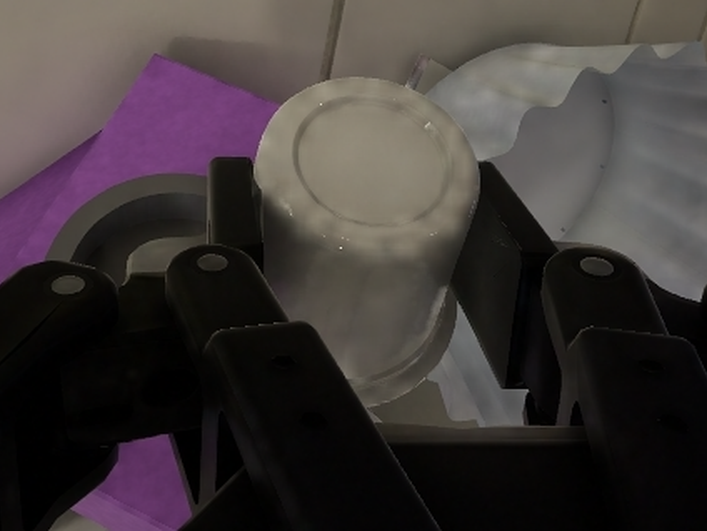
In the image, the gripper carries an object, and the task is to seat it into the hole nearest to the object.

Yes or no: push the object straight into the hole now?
No. Shift the object 30 mm left and 4 mm to the far side. Then slide it straight in.
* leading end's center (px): (329, 287)
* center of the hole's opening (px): (178, 289)
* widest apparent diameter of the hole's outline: 227 px
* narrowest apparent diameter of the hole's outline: 205 px
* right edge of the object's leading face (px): (455, 315)
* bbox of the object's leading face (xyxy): [203, 181, 455, 410]
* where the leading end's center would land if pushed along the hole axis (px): (310, 338)
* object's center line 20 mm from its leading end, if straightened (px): (347, 236)
